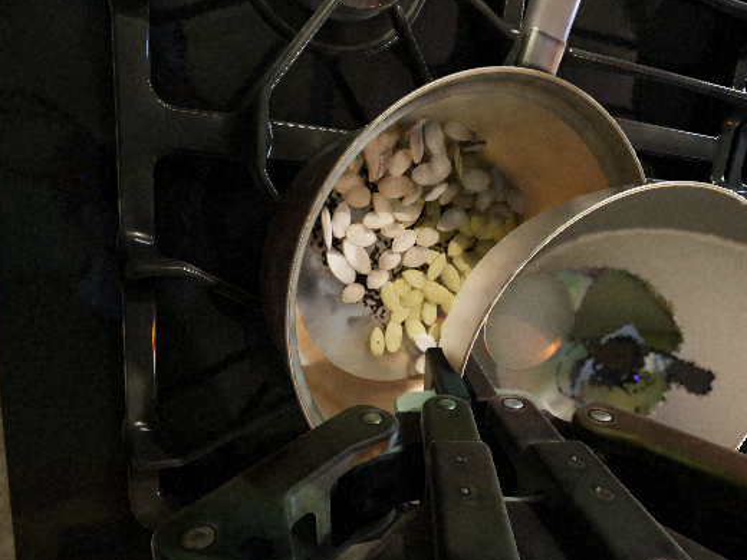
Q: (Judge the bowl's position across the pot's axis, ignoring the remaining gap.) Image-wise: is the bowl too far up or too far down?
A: Too far down
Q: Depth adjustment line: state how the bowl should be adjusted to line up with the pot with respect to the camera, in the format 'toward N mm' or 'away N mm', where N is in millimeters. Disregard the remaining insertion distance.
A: toward 10.6 mm
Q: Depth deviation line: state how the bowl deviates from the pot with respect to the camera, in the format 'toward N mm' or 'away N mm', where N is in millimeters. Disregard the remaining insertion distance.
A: away 10.6 mm
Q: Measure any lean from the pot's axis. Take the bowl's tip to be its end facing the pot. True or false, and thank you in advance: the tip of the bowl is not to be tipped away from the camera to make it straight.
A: True
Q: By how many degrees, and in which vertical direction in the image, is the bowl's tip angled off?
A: 7° up
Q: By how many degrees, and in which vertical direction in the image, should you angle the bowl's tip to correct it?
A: 7° down
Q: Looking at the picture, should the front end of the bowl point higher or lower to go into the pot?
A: lower
